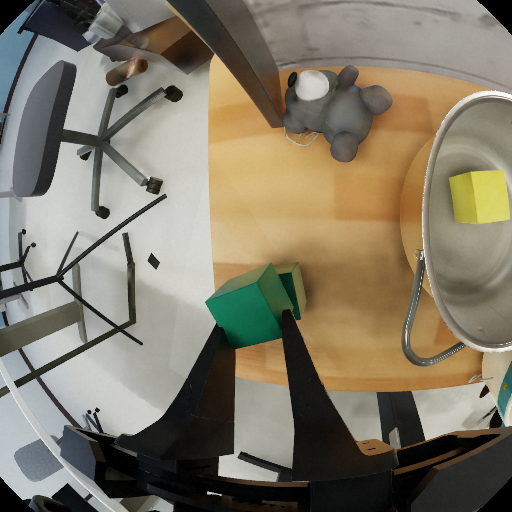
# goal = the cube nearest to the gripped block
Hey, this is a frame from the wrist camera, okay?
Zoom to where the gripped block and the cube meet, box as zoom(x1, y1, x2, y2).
zoom(180, 190, 330, 340)
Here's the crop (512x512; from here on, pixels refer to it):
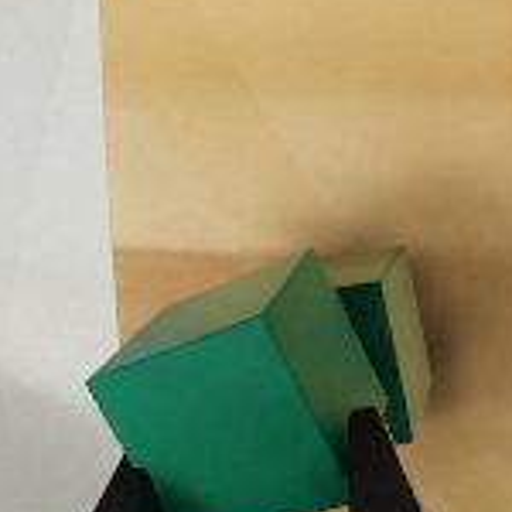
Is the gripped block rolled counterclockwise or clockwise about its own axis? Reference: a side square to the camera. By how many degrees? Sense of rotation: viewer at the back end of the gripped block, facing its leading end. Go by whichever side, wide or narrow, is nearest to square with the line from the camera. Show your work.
Across its leading end, its midline runs from (234, 277) to (311, 426)
Square to the camera, that would run from (200, 307) to (348, 400)
So it's rolled about 34° clockwise
Final answer: 34° clockwise
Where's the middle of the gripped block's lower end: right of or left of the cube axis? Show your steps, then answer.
Leading end at (274, 354), cube at (314, 376)
Gap along the axis ≈ 4.2 mm
Pushed straight on, it lands at (281, 346)
Its miss has a component of 33.5 px left
Scale that way ≈ 5.7 px/mm
Offset = 33.5 / 5.7 = 5.9 mm
Final answer: left
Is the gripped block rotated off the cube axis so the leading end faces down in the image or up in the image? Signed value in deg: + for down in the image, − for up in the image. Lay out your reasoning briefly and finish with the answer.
Leading end at (274, 354)
20 mm back along its center line: (237, 412)
If it were straight, that would be at (232, 399)
The difference has a component of 12.0 px down in the image
At about 6.34 px/mm, that's 12.0 / 6.34 = 1.9 mm
Its back end leans asin(1.9 / 20) = 5° that way, so its leading end points up in the image
Final answer: -5
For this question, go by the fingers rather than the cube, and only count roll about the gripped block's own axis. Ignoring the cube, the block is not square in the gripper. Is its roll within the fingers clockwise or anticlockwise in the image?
Anticlockwise
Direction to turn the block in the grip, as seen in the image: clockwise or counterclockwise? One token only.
clockwise
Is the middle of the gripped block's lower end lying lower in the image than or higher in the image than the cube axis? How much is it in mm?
4.9 mm higher
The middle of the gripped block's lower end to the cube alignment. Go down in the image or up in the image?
down
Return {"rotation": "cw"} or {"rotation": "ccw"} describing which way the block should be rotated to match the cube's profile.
{"rotation": "cw"}
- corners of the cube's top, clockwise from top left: (215, 306), (381, 280), (413, 445), (254, 460)
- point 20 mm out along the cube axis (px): (280, 424)
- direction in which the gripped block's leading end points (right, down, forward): [0.28, -0.27, 0.92]
